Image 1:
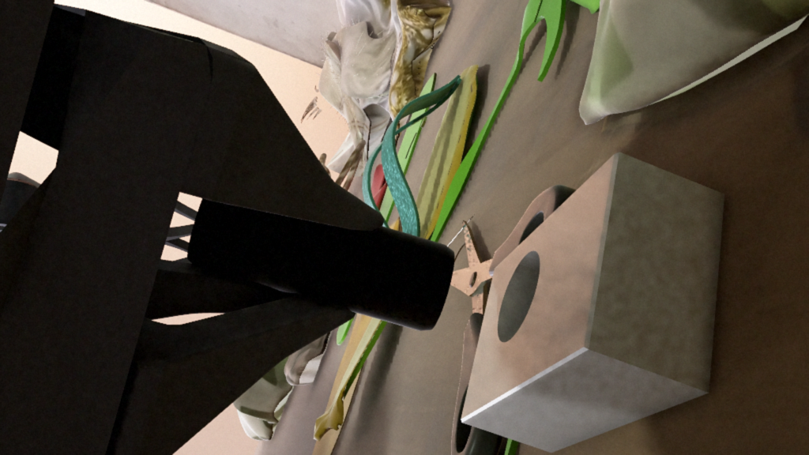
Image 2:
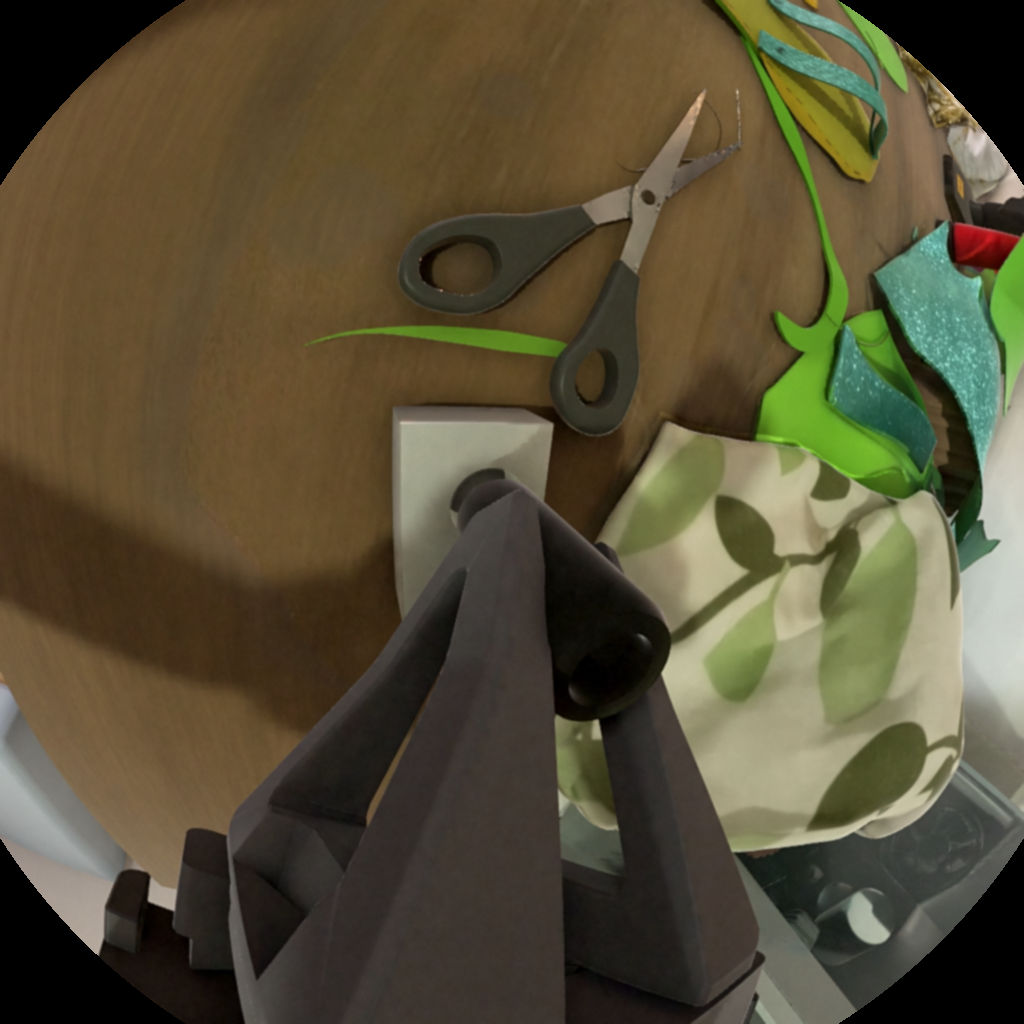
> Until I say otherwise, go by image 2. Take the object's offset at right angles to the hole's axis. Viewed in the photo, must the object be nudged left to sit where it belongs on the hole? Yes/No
No

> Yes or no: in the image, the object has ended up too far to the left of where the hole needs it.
Yes

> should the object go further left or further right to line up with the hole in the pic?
further right

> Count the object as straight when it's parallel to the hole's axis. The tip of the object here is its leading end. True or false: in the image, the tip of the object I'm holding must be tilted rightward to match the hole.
False

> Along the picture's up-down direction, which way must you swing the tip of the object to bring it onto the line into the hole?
Upward

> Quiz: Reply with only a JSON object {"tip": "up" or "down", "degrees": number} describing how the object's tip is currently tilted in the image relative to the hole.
{"tip": "down", "degrees": 4}

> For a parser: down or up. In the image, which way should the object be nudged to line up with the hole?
down
